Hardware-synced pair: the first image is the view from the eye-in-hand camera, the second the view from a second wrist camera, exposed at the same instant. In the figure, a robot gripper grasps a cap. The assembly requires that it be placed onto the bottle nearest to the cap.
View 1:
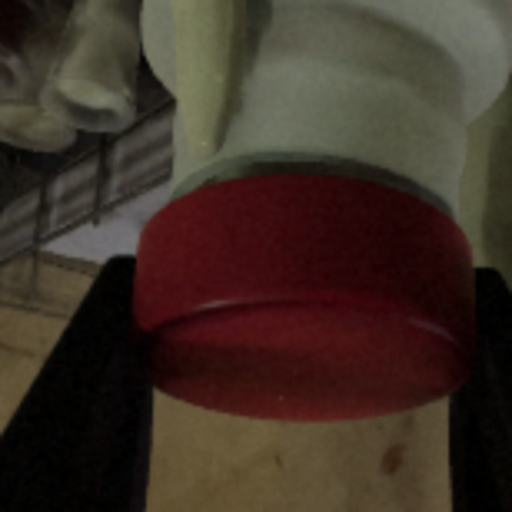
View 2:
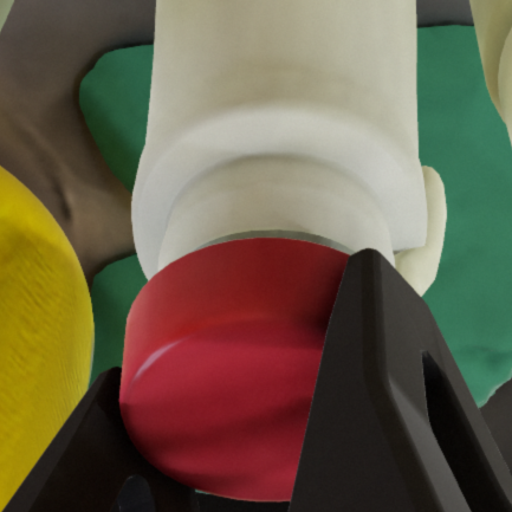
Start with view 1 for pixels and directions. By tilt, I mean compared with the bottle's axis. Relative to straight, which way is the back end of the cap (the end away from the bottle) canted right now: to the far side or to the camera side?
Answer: Camera side
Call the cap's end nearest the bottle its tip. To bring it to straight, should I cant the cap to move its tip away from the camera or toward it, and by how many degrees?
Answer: Tip toward the camera, 6.8°
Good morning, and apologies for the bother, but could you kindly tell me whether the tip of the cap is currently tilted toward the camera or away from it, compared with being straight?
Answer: Away
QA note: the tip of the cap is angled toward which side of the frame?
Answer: Left
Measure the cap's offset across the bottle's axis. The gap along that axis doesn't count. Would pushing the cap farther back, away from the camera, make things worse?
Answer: Yes
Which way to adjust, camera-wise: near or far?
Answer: Near.
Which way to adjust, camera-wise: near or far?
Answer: Near.
